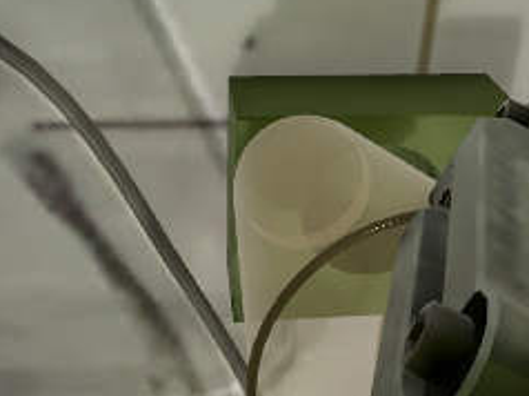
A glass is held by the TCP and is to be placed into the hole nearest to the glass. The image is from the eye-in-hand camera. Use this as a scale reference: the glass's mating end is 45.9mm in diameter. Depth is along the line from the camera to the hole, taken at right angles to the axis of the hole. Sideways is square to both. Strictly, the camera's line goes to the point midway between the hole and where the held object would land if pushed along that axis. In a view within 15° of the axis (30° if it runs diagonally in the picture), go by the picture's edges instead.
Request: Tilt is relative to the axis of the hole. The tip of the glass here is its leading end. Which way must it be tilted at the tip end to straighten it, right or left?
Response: right
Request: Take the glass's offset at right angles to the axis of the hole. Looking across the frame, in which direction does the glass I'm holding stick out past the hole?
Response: To the left.
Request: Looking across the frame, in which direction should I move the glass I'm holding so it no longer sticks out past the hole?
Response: To the right.
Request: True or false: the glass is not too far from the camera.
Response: True
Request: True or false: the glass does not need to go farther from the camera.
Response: False
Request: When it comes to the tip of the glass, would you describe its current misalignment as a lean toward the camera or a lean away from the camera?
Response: Away
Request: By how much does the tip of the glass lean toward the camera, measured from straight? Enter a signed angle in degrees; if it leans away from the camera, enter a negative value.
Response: -3°
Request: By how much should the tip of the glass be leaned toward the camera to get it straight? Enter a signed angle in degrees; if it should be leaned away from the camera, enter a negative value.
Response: 3°
